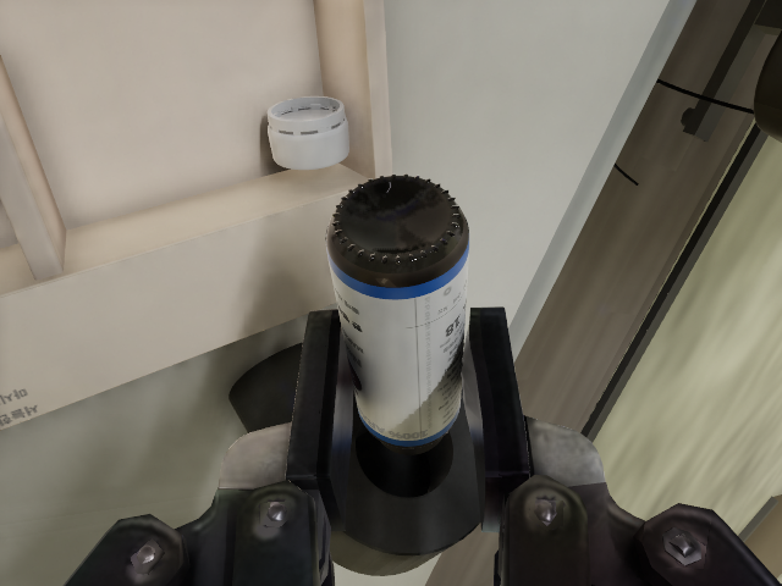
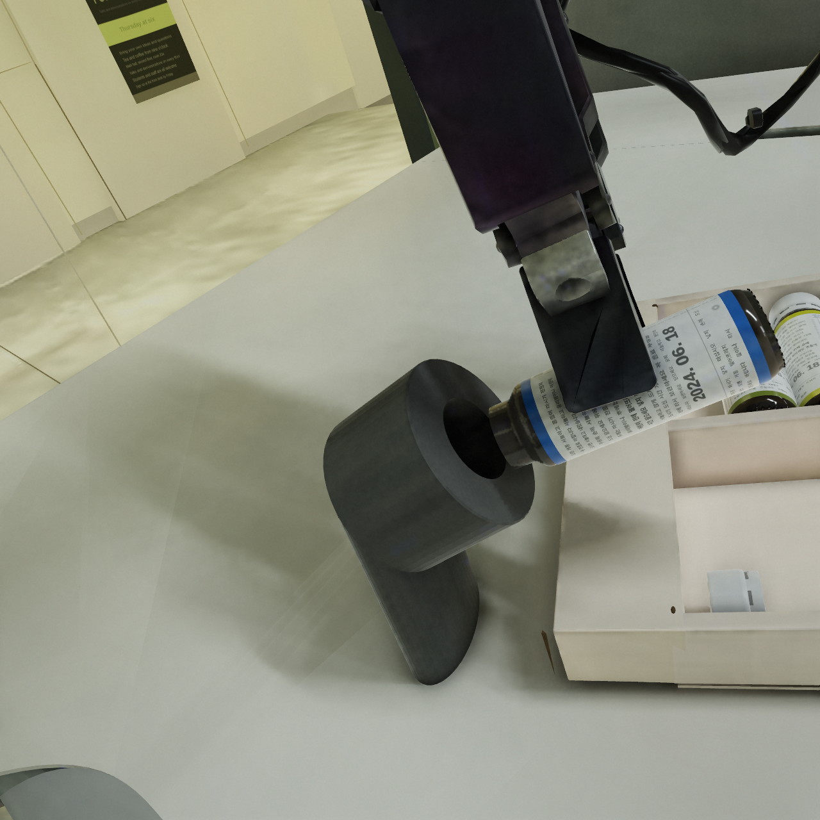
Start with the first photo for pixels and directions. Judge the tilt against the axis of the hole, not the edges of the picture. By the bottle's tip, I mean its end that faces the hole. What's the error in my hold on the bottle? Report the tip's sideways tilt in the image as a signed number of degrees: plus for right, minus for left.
15°
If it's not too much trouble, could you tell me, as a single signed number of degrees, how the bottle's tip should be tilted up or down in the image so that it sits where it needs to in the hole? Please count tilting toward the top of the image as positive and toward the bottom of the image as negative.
+8°
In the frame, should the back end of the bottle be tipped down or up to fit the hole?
down
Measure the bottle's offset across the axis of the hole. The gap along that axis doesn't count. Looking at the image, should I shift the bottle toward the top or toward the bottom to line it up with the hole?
Shift it toward the bottom of the image.
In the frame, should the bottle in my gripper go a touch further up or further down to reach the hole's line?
down
